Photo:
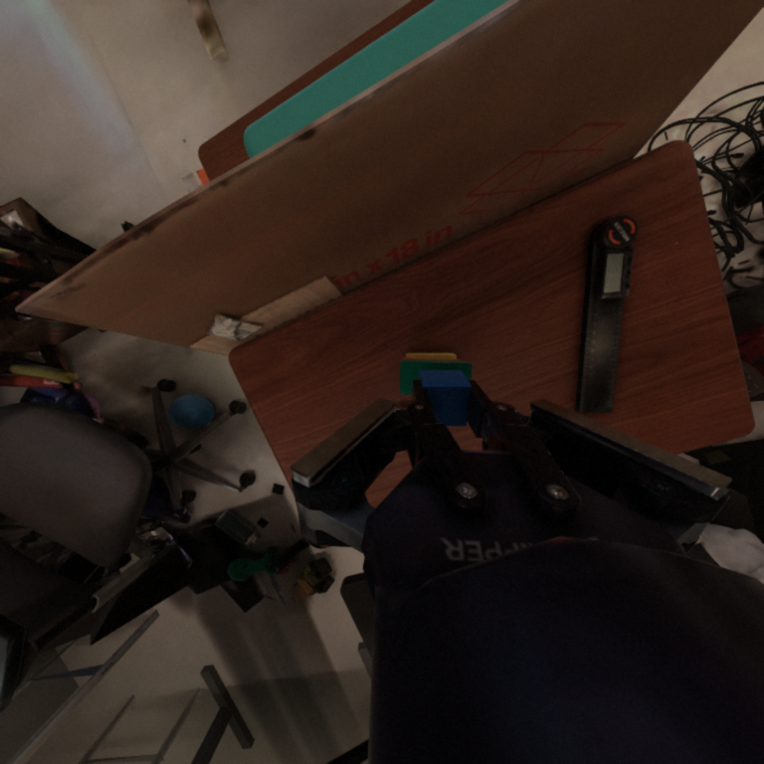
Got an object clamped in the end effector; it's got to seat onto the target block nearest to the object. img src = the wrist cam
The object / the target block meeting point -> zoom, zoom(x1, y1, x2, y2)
zoom(340, 300, 490, 450)
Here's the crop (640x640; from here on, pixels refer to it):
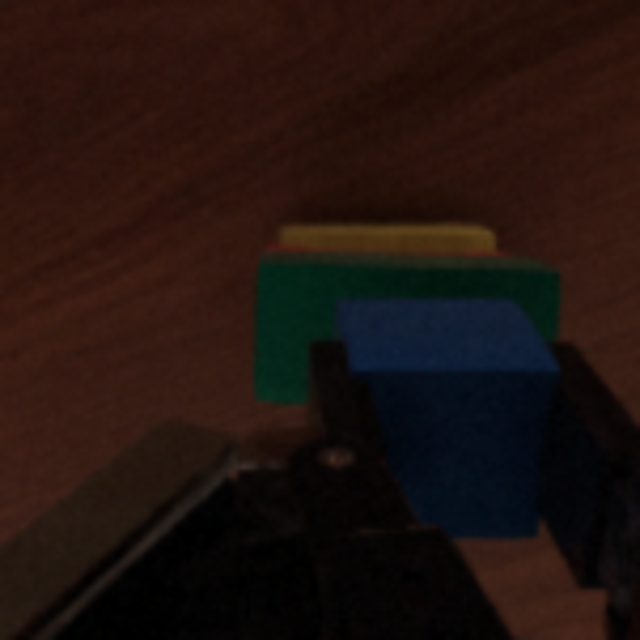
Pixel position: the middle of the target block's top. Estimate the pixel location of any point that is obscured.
[403, 338]
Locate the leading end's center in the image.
[418, 375]
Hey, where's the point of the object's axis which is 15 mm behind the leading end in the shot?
[434, 415]
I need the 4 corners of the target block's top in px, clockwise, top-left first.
[256, 261], [564, 269], [552, 415], [252, 403]
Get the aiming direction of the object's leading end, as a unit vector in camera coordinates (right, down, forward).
[0.05, -0.40, 0.91]
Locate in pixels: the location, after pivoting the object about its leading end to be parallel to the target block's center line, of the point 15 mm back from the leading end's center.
[428, 394]
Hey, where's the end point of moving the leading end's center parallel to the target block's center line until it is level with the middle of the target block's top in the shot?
[404, 349]
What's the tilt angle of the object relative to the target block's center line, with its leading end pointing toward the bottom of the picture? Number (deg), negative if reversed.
-14
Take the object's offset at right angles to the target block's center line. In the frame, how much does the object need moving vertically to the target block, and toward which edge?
2.1 mm, toward the top edge
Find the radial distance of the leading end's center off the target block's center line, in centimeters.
0.21
